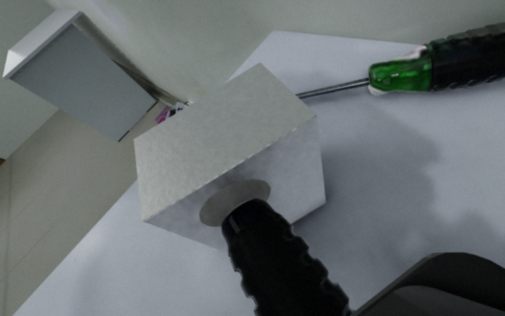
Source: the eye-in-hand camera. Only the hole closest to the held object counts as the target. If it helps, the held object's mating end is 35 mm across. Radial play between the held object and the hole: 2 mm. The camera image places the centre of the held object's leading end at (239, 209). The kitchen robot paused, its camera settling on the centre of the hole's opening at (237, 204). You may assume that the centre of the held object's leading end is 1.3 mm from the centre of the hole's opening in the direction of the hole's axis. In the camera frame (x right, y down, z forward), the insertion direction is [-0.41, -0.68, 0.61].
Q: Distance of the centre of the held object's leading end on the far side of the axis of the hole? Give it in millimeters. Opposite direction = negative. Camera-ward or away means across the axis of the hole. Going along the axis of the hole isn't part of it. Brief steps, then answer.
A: Leading end at (239, 209), hole at (237, 204)
Gap along the axis ≈ 1.3 mm
Pushed straight in, it lands at (238, 207)
Its miss has a component of 3.2 px away from the camera
Scale that way ≈ 0.91 px/mm
Offset = 3.2 / 0.91 = 3.5 mm
=> 3.5
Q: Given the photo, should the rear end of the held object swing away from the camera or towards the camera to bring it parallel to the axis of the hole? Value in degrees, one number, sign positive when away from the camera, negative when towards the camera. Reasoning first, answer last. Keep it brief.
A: If it were straight, the held object would be seen about 63° from end-on
It's seen about 70° from end-on
Its rear end leans 70 - 63 = 7° away from the camera, so its leading end points towards the camera
=> -7
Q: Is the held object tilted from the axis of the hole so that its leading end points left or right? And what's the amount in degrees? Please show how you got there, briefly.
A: Leading end at (239, 209)
30 mm back along its center line: (274, 262)
If it were straight, that would be at (265, 266)
The difference has a component of 9.8 px right
At about 2.28 px/mm, that's 9.8 / 2.28 = 4.3 mm
Its rear end leans asin(4.3 / 30) = 8° that way, so its leading end points left
=> 8° left
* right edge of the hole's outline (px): (270, 188)
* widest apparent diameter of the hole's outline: 77 px
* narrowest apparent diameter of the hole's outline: 37 px
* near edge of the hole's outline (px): (228, 185)
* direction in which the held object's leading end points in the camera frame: [-0.55, -0.68, 0.48]
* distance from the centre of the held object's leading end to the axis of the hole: 3.5 mm
